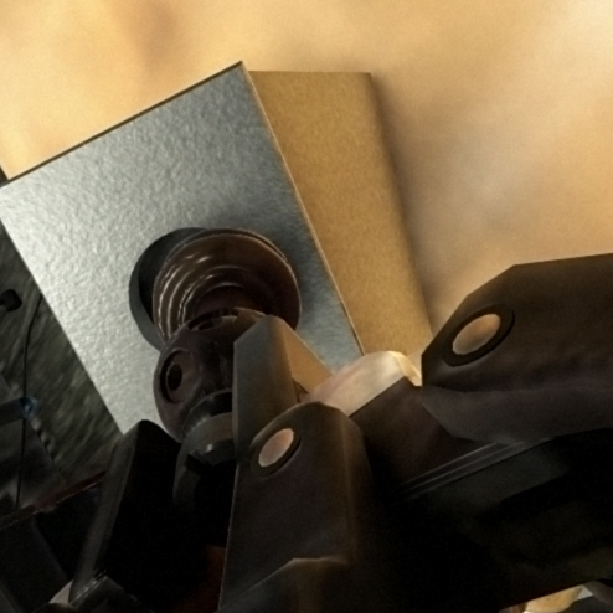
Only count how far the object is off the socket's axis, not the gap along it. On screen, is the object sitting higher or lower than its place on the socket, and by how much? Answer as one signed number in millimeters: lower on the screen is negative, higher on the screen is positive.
+2.2 mm
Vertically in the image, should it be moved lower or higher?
Lower
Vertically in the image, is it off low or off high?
High
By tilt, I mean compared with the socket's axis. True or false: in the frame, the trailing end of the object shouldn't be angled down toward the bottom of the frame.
True
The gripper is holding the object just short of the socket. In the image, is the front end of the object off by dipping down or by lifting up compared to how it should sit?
up
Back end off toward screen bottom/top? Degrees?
Toward screen bottom, 7°
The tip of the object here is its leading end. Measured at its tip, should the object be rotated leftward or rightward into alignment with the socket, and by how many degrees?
Rightward, 5°
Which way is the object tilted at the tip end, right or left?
Left
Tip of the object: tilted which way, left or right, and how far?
5° to the left
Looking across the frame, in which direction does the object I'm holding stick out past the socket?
To the right.
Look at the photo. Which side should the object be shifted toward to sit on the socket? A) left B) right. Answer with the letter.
A
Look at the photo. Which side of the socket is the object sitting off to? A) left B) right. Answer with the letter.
B
